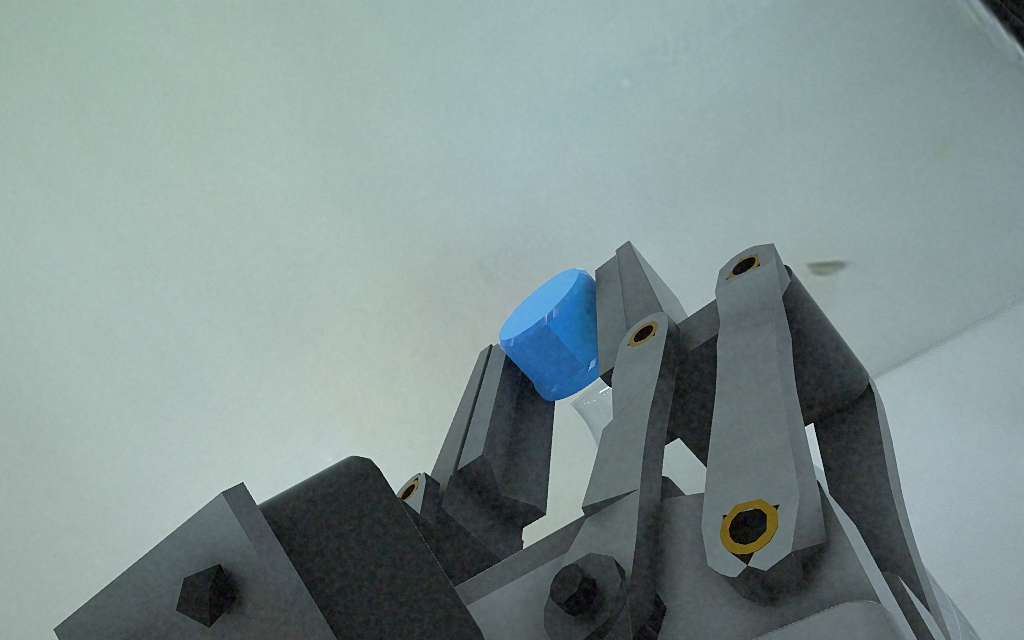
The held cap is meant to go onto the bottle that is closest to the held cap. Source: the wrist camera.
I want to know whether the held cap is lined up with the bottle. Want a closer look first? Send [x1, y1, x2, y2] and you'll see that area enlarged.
[460, 250, 670, 460]
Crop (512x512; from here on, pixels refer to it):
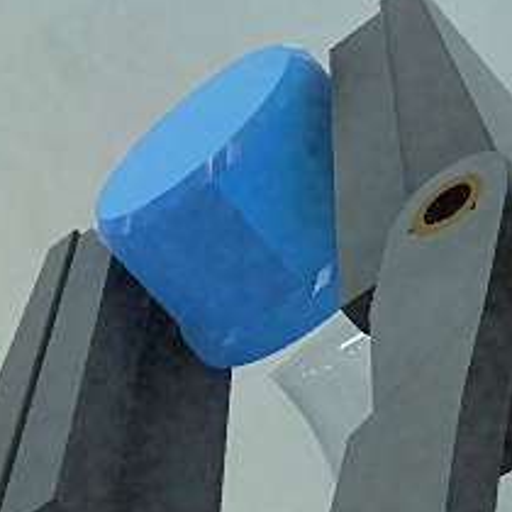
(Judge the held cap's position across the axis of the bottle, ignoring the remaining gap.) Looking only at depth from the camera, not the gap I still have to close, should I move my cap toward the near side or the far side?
Toward the far side.
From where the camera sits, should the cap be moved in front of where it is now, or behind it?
behind
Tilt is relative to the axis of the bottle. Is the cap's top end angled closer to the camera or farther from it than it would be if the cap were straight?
It's angled closer to the camera.
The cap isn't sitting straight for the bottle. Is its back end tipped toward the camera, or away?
Toward
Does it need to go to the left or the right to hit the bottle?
right
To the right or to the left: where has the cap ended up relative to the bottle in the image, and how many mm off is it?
To the left, 1 mm
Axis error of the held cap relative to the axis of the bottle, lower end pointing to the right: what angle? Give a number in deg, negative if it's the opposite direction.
3
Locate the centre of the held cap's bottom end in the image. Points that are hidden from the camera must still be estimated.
[307, 262]
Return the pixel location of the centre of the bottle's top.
[354, 307]
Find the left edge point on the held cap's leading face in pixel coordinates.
[199, 355]
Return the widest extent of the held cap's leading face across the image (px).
287 px
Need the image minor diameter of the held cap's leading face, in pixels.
105 px
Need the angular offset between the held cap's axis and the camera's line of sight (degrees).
69°
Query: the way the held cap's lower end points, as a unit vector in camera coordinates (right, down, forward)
[0.66, 0.72, 0.24]
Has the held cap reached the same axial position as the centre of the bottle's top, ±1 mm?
No
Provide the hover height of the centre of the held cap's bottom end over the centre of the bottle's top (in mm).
9 mm
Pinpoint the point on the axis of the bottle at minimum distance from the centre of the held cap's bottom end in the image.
[310, 250]
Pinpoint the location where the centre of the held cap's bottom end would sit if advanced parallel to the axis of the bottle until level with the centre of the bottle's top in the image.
[353, 321]
